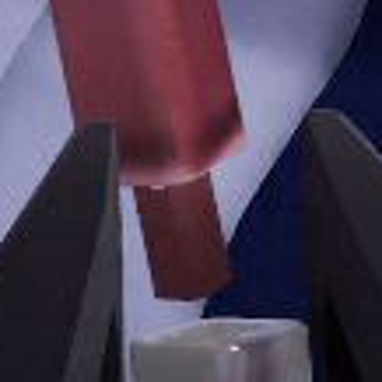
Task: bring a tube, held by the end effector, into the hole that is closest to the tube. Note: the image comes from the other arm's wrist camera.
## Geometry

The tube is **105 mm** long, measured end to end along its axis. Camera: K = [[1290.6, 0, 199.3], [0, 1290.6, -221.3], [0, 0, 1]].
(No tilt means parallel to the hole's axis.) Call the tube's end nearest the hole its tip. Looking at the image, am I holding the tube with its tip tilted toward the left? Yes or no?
No
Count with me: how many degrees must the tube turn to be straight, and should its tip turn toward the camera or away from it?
14 degrees, toward the camera.
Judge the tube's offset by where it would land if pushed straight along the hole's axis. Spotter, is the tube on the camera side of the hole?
No
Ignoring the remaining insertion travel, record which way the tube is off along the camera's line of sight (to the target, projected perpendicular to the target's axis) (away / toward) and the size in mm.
Away, 7.9 mm
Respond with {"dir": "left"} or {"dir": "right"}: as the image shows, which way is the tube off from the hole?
{"dir": "left"}
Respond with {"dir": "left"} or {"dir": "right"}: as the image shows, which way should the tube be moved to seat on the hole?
{"dir": "right"}
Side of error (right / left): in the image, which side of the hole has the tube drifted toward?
Left
